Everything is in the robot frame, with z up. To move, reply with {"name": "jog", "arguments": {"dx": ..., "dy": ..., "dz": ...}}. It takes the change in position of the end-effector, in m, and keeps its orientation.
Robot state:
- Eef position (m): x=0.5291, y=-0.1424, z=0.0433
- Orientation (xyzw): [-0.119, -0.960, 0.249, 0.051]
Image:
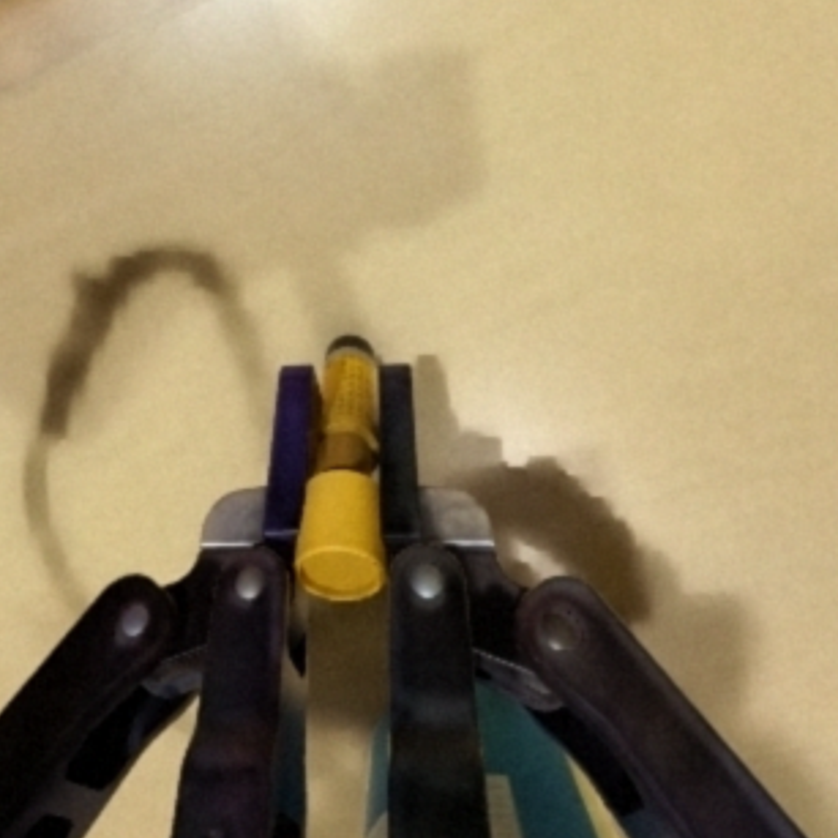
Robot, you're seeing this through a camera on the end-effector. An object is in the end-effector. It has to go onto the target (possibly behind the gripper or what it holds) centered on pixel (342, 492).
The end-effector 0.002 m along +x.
{"name": "jog", "arguments": {"dx": 0.0020, "dy": 0.0000, "dz": 0.0000}}
